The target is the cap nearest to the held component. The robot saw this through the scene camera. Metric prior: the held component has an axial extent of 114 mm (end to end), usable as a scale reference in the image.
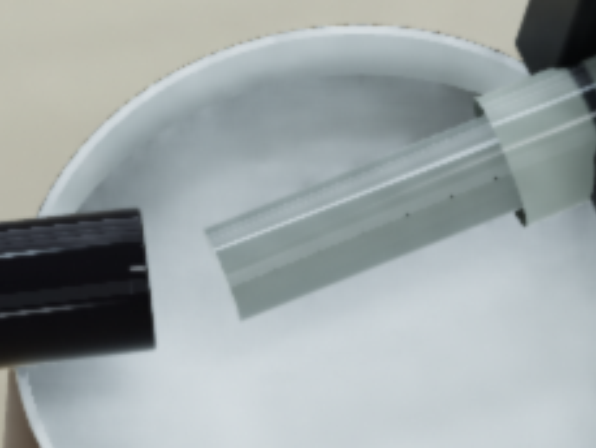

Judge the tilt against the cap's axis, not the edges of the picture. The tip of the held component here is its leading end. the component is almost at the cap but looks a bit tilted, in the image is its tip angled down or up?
its tip is angled down.

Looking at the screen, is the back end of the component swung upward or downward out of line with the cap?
upward

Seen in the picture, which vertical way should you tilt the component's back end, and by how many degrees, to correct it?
Down, 15°
